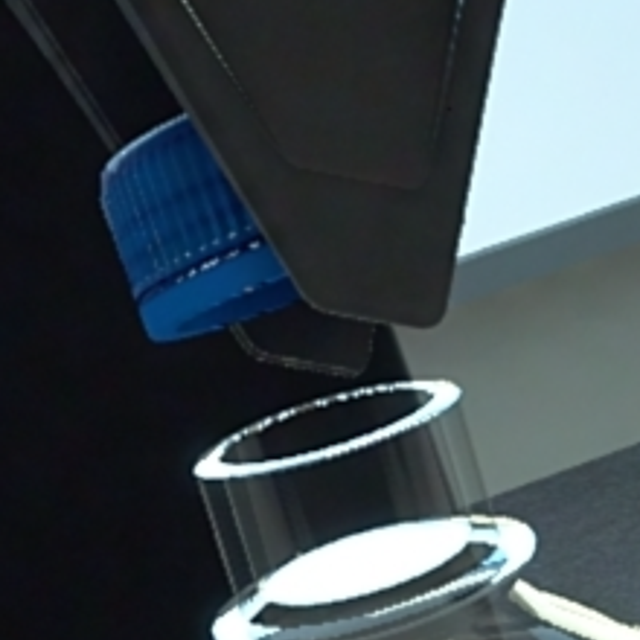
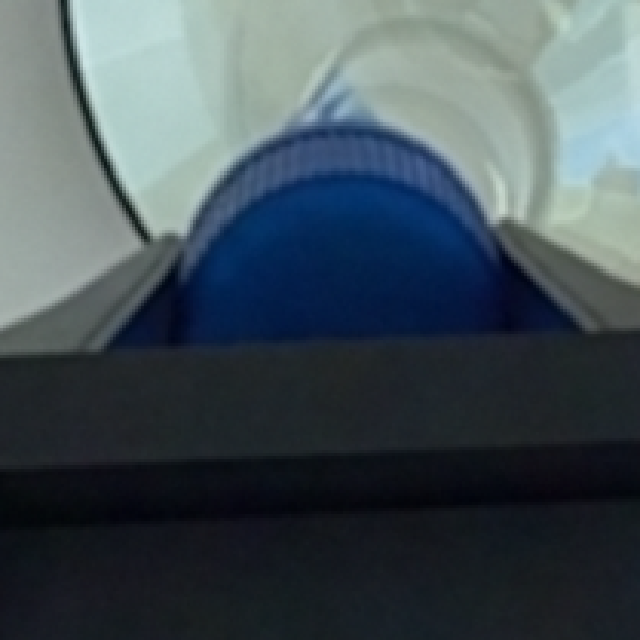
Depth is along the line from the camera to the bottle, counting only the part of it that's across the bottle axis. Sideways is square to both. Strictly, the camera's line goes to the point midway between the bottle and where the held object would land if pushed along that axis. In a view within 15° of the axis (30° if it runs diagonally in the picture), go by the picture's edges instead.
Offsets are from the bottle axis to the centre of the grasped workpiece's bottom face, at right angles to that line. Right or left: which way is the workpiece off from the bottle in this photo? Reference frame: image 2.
It's off to the left.

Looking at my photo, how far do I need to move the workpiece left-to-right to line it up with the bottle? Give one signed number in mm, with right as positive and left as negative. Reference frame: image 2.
+1.5 mm

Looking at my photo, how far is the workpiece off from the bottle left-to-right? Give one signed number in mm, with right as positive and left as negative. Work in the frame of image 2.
-1.5 mm

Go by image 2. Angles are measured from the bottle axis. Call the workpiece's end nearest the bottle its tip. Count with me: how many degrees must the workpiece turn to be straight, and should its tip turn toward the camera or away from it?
8 degrees, toward the camera.

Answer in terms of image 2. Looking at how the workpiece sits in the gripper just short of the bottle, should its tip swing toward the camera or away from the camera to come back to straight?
Its tip should swing 8° toward the camera.

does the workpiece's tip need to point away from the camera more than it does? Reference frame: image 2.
no

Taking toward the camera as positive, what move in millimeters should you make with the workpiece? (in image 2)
3.0 mm

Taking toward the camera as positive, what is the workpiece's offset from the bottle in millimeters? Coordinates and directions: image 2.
-3.0 mm

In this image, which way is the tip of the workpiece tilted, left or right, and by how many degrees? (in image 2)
Left, 12 degrees
